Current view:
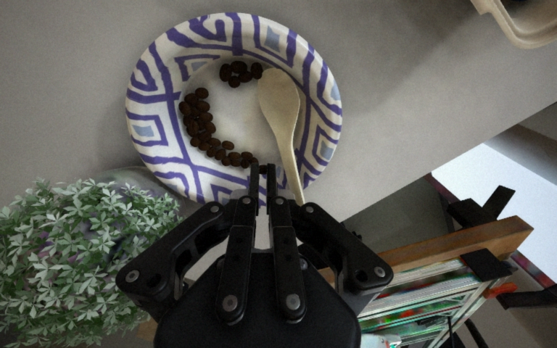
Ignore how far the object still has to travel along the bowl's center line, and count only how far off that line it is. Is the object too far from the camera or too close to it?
Too far from the camera, by 24 mm.

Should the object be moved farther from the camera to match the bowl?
No

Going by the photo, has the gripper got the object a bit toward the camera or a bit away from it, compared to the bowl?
A bit away from the camera, 24 mm.

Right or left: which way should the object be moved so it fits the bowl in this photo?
left

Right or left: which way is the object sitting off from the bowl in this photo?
right

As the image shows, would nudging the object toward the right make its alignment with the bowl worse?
Yes
